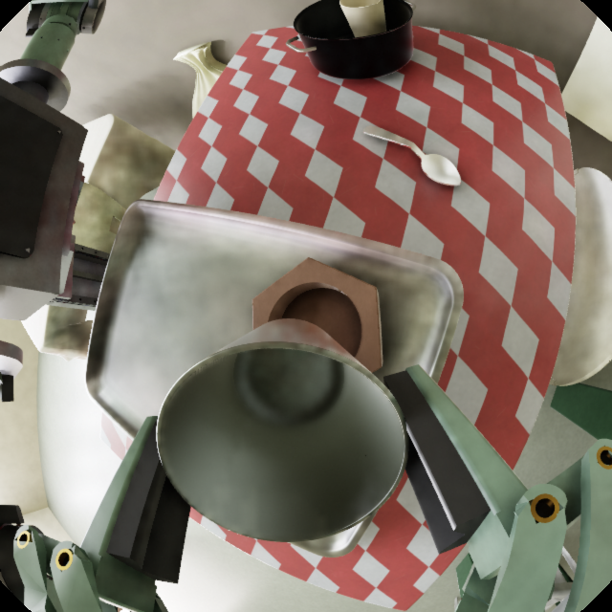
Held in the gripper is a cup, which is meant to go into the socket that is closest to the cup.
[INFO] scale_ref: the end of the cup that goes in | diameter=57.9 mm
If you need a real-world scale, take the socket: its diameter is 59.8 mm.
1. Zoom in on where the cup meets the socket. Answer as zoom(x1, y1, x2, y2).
zoom(110, 210, 470, 570)
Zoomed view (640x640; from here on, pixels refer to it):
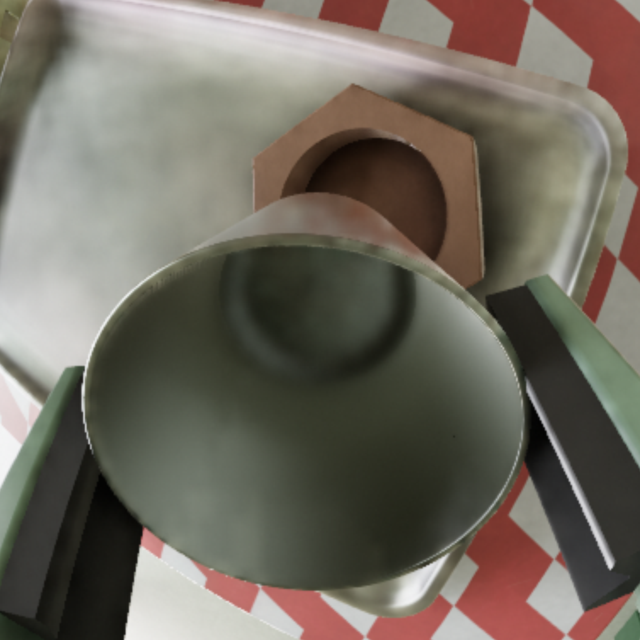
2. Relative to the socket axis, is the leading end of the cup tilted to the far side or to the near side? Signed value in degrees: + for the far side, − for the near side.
16
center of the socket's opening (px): (358, 215)
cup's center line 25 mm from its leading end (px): (314, 323)
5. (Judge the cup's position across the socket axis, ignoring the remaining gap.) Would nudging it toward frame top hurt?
No
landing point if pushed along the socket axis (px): (351, 276)
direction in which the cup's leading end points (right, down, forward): [-0.02, -0.12, 0.99]
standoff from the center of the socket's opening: 32 mm
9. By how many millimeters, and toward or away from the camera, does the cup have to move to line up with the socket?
6 mm toward the camera.
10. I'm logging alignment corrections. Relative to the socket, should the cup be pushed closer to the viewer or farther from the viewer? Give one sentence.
It should be pushed closer to the viewer.
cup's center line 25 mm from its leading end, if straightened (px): (280, 299)
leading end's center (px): (318, 287)
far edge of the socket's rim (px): (279, 228)
